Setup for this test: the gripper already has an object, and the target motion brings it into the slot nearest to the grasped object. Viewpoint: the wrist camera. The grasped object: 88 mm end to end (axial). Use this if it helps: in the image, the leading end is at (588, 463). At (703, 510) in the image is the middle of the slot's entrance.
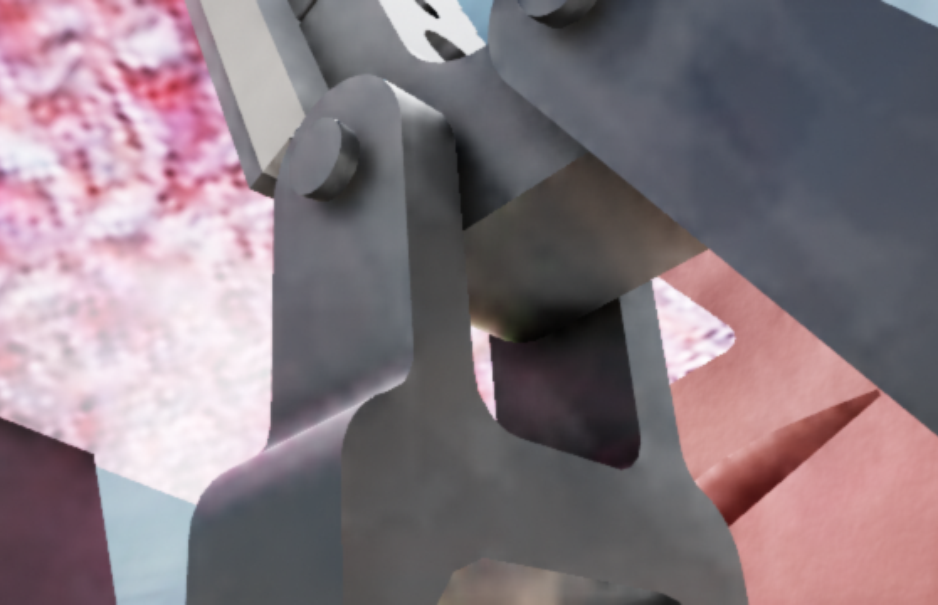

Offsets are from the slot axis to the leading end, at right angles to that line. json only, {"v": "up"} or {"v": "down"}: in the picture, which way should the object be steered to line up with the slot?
{"v": "down"}

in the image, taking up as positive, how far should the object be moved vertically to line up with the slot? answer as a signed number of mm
-1.6 mm

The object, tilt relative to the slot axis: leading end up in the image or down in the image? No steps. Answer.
Down

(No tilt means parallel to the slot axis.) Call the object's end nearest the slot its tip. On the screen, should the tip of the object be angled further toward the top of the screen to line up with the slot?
Yes

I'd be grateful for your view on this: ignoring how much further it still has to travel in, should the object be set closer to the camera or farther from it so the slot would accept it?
closer

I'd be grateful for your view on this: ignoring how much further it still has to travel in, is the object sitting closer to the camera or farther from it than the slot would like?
farther

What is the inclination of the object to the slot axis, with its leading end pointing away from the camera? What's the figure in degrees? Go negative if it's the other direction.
-10
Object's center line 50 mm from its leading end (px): (262, 293)
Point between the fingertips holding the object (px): (122, 216)
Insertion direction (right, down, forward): [0.67, 0.29, 0.68]
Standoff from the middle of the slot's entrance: 16.6 mm
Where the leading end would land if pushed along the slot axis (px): (663, 486)
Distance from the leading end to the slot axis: 7.9 mm
